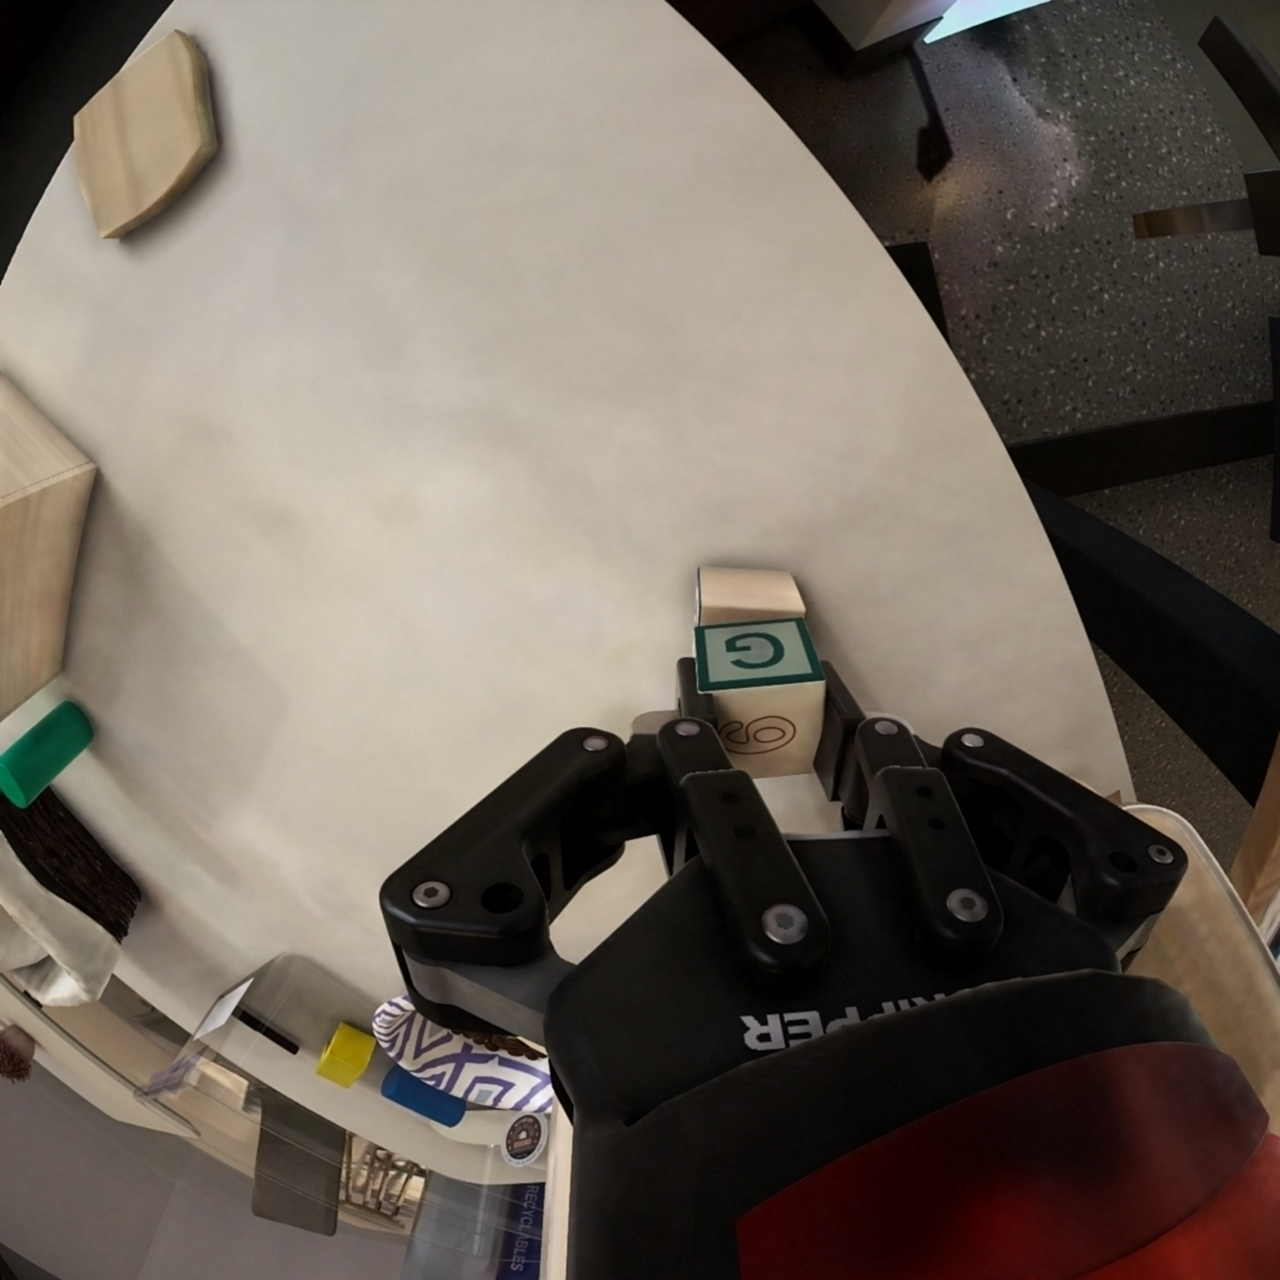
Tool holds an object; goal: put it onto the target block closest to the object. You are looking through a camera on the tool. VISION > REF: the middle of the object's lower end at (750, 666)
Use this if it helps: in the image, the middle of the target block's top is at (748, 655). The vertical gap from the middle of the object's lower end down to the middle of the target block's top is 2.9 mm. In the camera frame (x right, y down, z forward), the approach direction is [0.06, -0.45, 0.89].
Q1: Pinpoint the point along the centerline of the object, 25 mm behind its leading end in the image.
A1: (761, 722)
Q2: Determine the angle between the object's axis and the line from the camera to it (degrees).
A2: 34°
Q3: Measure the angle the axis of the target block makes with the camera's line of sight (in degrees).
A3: 29°
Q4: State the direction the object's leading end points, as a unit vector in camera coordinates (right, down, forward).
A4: [0.03, -0.52, 0.86]
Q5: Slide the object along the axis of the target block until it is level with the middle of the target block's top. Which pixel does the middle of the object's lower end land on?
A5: (749, 661)
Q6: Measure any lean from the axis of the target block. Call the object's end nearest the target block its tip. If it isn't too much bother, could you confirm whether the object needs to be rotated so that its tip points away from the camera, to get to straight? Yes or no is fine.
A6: Yes
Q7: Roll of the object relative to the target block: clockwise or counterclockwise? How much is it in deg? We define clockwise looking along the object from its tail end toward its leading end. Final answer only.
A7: counterclockwise, 8°
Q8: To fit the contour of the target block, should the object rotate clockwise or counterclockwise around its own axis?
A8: clockwise
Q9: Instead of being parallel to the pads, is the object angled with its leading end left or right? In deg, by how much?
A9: right, 2°
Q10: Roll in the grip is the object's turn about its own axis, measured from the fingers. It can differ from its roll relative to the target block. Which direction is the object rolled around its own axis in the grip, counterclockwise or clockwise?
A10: counterclockwise
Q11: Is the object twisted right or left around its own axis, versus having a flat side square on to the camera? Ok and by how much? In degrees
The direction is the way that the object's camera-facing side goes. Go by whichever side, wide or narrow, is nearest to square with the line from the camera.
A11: right, 7°
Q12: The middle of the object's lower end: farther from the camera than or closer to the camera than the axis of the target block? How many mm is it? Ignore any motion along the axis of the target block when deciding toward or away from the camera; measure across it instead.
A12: farther, 2 mm
